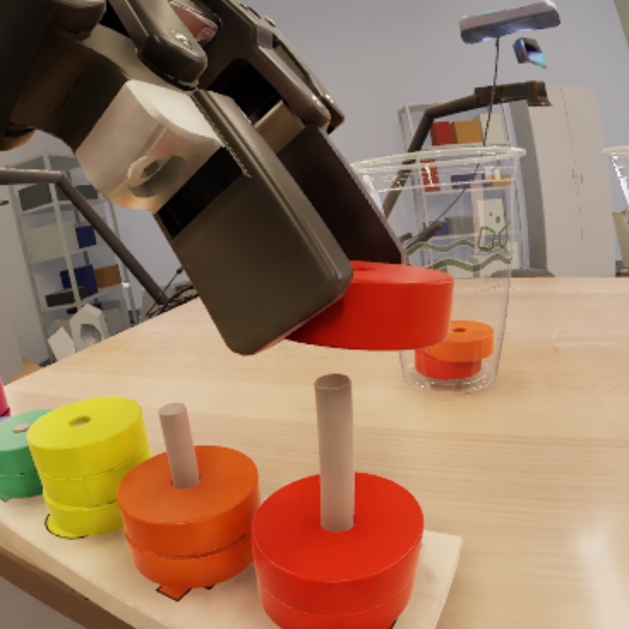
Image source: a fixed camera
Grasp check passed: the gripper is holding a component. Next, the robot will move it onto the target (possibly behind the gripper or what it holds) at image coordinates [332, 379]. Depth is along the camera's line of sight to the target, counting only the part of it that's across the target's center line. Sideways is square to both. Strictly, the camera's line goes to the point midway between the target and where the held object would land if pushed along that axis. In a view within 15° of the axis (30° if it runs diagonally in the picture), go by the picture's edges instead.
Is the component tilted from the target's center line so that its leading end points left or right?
left
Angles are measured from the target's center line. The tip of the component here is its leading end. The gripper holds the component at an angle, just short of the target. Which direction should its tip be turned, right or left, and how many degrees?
Right, 9 degrees
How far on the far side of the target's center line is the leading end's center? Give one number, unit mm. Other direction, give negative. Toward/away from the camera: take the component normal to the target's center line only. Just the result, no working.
4.9
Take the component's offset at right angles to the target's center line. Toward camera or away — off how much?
4.9 mm away from the camera.
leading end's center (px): (349, 324)
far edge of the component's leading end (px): (345, 307)
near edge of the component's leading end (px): (356, 351)
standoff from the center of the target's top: 8.4 mm
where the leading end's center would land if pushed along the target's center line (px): (353, 368)
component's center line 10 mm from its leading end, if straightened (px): (343, 269)
